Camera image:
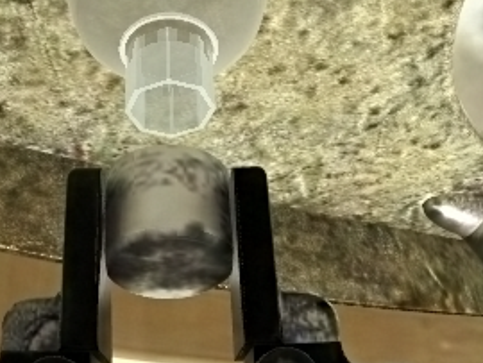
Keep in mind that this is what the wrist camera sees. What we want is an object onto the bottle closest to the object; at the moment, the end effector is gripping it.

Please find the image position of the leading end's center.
(167, 186)
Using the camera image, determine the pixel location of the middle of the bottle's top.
(170, 110)
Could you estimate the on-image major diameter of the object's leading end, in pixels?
126
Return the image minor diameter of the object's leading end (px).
78
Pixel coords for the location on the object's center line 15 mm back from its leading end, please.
(168, 241)
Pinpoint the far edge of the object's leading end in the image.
(168, 222)
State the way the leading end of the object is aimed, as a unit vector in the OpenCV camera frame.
[-0.02, -0.70, 0.72]
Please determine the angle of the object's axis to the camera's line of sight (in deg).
52
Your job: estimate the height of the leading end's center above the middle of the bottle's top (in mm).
26
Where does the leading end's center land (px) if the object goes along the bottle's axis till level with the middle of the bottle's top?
(166, 101)
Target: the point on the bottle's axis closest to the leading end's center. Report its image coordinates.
(171, 194)
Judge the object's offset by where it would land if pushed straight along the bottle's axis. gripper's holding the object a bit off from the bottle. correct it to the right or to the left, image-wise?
to the right
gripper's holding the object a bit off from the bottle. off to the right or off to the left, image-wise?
to the left
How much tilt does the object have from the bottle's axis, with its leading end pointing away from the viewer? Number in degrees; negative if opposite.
4
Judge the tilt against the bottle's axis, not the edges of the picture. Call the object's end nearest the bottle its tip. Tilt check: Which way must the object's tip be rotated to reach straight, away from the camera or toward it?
The tip must be rotated 4° toward the camera.
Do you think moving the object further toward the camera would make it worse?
Yes
